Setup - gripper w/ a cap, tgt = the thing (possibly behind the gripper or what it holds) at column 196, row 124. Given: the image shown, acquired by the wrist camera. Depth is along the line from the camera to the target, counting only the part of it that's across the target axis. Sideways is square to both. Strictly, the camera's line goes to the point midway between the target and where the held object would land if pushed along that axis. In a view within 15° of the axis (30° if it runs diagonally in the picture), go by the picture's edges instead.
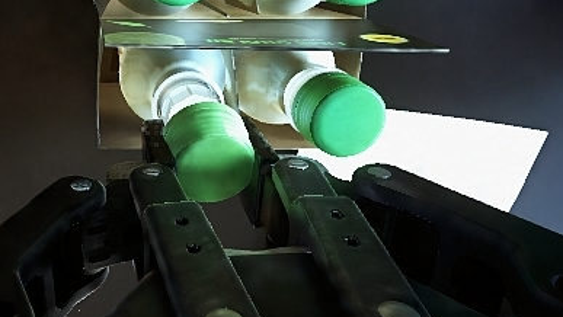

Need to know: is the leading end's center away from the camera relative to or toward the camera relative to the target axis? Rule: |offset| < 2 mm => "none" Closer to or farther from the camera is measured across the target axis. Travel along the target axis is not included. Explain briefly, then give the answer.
Leading end at [203, 136], target at [196, 124]
Gap along the axis ≈ 7.8 mm
Pushed straight on, it lands at [198, 128]
Its miss has a component of 4.3 px away from the camera
Scale that way ≈ 2.86 px/mm
Offset = 4.3 / 2.86 = 1.5 mm
So: none
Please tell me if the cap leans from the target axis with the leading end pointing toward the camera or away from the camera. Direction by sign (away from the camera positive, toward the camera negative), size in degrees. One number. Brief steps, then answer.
If it were straight, the cap would be seen about 23° from end-on
It's seen about 37° from end-on
Its tail end leans 37 - 23 = 14° away from the camera, so its leading end points toward the camera
So: -14
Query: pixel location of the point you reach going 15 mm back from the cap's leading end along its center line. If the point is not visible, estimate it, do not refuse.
[211, 166]
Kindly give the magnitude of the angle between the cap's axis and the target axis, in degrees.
16°
